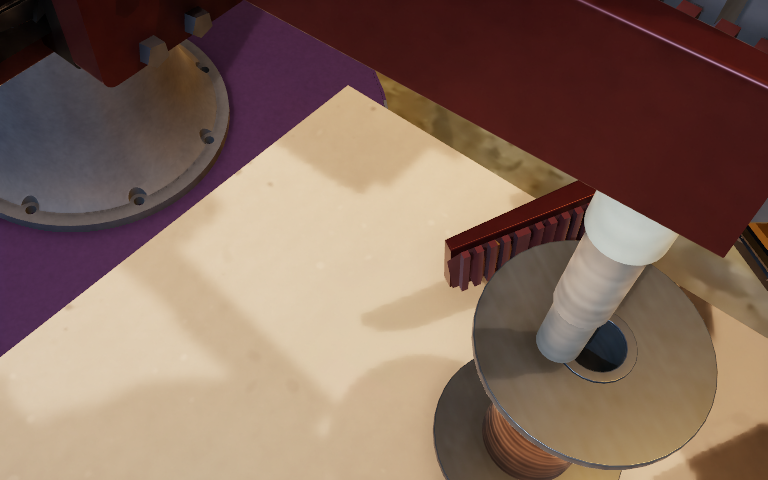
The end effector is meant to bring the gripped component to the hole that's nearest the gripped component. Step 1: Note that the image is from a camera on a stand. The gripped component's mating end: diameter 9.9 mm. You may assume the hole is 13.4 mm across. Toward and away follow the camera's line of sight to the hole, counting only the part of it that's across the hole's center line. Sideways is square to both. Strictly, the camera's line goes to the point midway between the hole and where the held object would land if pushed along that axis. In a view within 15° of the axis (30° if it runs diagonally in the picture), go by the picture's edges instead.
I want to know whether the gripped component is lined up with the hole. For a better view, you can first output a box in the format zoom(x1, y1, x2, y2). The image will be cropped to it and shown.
zoom(440, 210, 680, 450)
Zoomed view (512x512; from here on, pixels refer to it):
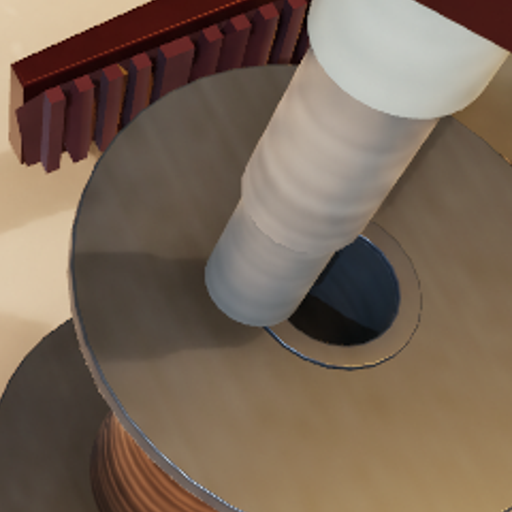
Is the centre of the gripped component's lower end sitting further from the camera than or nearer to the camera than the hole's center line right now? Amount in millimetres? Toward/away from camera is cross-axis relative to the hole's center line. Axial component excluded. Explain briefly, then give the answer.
Leading end at [250, 286], hole at [333, 283]
Gap along the axis ≈ 2.9 mm
Pushed straight in, it lands at [243, 298]
Its miss has a component of 62.7 px nearer to the camera
Scale that way ≈ 8.23 px/mm
Offset = 62.7 / 8.23 = 7.6 mm
=> Nearer, 7.6 mm
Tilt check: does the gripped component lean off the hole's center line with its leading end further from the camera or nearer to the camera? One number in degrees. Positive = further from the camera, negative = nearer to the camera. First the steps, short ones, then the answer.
If it were straight, the gripped component would be seen about 31° from end-on
It's seen about 31° from end-on
Its tail end leans 31 - 31 = 0°
=> 0
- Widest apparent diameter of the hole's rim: 137 px
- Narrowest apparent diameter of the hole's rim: 111 px
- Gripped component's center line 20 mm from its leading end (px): [308, 190]
